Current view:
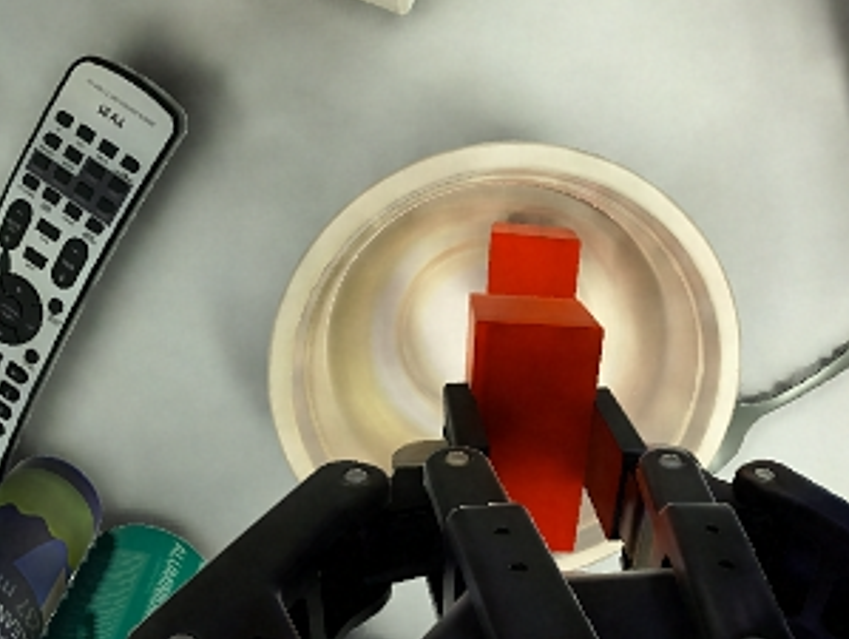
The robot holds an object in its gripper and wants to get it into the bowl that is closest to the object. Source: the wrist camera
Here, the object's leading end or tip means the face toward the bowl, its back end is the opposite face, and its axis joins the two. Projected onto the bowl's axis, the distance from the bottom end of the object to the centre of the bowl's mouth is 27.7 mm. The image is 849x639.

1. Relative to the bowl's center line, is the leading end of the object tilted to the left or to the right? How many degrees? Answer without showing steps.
1° right
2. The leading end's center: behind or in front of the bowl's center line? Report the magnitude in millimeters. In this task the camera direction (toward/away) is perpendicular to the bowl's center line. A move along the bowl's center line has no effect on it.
10 mm in front
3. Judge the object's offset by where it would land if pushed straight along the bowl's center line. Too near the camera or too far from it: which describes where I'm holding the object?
Too near the camera.
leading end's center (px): [516, 402]
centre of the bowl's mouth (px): [513, 392]
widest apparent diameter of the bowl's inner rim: 431 px
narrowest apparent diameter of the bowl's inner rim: 392 px
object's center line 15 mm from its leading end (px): [522, 423]
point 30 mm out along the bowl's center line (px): [527, 437]
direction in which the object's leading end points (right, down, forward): [-0.03, -0.42, 0.91]
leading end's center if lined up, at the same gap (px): [526, 433]
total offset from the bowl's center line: 10 mm
